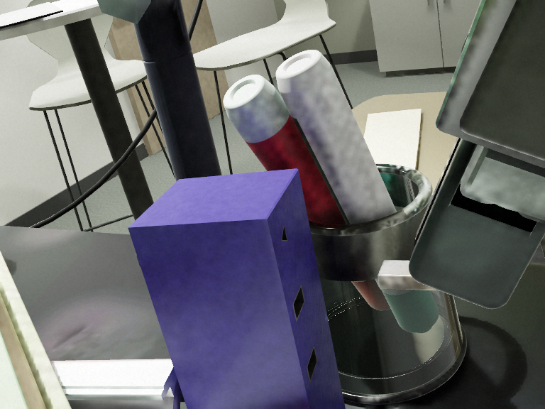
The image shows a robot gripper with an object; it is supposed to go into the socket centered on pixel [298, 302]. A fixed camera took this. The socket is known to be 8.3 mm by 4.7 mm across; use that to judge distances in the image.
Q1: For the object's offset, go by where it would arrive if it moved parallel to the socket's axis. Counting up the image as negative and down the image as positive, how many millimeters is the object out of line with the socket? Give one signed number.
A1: -7 mm
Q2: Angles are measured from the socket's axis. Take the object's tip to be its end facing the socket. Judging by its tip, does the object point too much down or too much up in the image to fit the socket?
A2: up
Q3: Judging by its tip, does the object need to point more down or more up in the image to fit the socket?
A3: down
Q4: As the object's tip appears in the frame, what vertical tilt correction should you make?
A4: Tip tilted down
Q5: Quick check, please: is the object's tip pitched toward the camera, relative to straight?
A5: No
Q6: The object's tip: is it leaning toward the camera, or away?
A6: away
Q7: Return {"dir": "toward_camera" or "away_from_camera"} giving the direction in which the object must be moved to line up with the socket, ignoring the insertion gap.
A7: {"dir": "away_from_camera"}
